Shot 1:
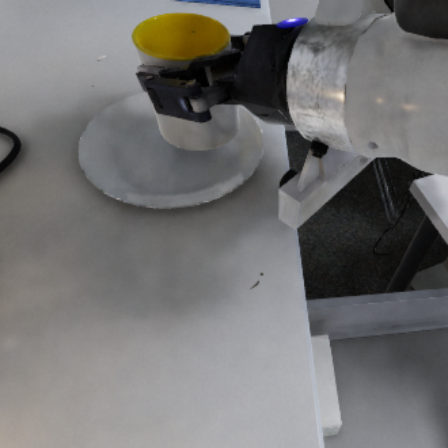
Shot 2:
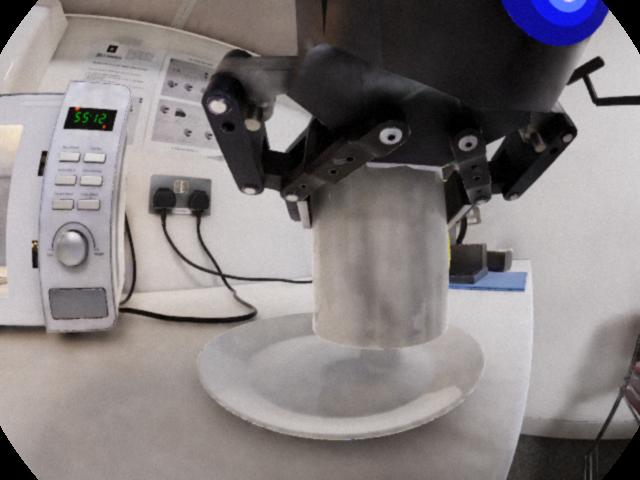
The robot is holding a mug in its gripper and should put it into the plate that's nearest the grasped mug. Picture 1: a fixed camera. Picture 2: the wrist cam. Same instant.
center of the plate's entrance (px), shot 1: (175, 140)
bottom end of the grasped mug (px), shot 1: (200, 125)
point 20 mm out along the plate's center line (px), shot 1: (172, 125)
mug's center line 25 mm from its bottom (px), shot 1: (196, 105)
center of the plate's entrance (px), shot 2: (341, 343)
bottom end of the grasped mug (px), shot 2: (380, 327)
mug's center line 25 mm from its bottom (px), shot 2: (380, 286)
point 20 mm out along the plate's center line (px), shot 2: (340, 316)
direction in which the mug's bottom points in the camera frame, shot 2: [0.02, 1.00, -0.07]
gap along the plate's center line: 16.2 mm
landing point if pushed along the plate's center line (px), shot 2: (379, 351)
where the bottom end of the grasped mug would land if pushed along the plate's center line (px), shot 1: (203, 137)
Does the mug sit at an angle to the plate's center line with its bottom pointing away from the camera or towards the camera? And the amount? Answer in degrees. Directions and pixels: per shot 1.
2° towards
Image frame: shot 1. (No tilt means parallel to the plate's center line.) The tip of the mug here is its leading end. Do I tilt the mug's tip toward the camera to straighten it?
No.
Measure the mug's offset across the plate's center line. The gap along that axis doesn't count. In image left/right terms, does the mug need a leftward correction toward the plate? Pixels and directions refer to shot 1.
Yes
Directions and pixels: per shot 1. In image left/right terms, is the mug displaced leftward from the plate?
No
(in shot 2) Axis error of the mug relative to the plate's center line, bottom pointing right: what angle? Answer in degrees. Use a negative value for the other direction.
0
